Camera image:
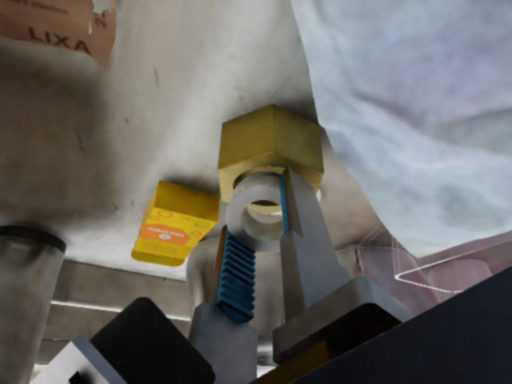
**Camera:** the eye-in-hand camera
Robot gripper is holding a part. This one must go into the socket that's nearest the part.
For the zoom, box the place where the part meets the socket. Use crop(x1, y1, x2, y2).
crop(170, 140, 330, 300)
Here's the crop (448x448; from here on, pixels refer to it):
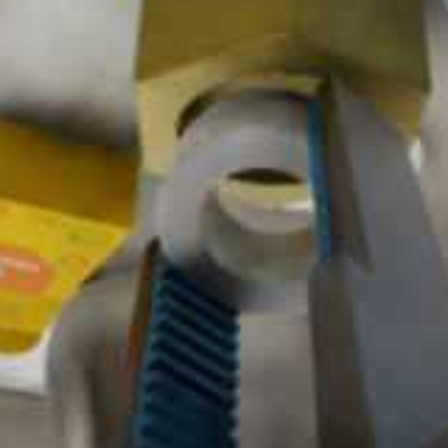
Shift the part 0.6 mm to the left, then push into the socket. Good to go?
No. That move goes the wrong way. Swing the part's rear end 5.5 deg to the right and 30.6 deg further from the camera, pivoting on its leading end. Move the part 0.6 mm to the right. Then guide it straight in.
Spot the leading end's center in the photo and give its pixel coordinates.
(274, 181)
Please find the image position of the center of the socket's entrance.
(277, 134)
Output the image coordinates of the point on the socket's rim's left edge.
(176, 134)
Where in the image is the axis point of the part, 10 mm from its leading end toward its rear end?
(268, 209)
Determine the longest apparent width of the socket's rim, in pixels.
204 px
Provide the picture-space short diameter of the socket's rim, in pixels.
110 px
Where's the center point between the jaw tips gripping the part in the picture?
(268, 195)
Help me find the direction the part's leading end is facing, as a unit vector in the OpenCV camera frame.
[0.13, -0.45, 0.88]
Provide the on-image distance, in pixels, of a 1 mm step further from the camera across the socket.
2.9
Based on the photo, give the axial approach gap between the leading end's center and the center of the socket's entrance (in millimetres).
9.7 mm
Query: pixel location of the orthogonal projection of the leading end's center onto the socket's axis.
(277, 180)
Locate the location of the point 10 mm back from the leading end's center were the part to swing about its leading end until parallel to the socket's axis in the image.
(274, 231)
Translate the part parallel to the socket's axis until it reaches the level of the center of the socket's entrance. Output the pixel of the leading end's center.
(274, 135)
